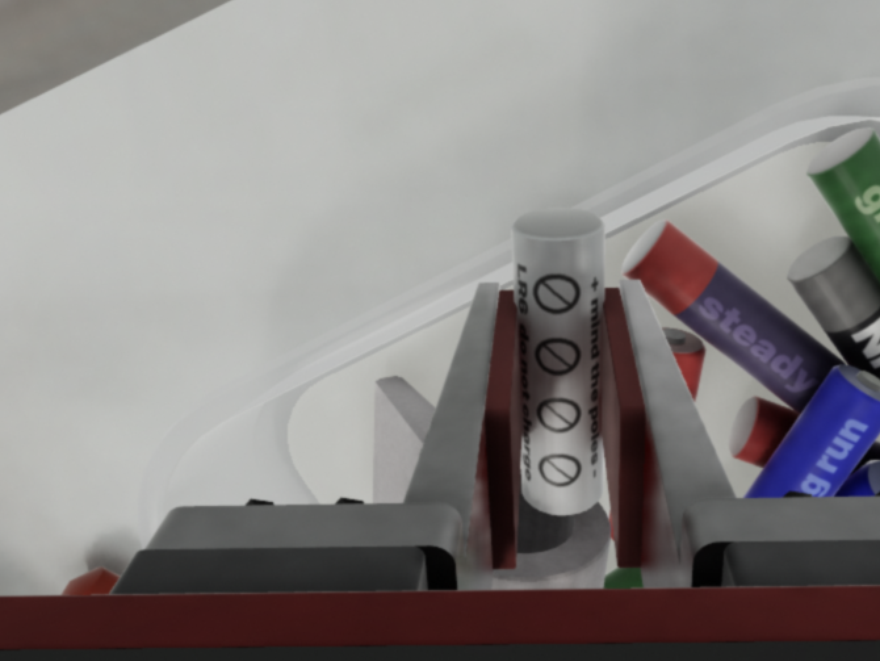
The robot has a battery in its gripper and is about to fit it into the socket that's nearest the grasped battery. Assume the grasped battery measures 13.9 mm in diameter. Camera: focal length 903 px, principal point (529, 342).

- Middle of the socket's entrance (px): (518, 517)
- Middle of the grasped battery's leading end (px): (562, 499)
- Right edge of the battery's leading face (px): (599, 500)
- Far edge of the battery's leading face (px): (564, 478)
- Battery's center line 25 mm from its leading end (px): (560, 371)
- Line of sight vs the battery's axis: 54°
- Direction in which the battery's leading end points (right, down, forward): [0.03, 0.90, 0.44]
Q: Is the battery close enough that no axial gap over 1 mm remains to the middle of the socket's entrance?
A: No
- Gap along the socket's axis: 5 mm
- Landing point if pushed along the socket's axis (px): (560, 521)
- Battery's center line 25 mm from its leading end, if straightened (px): (578, 369)
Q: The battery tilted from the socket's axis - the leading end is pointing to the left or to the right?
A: Right
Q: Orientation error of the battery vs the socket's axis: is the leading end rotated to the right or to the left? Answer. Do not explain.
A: Right
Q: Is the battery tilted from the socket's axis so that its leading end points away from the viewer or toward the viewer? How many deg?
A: 2° away
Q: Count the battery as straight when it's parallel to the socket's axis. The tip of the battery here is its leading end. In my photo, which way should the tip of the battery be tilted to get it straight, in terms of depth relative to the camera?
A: Toward the camera
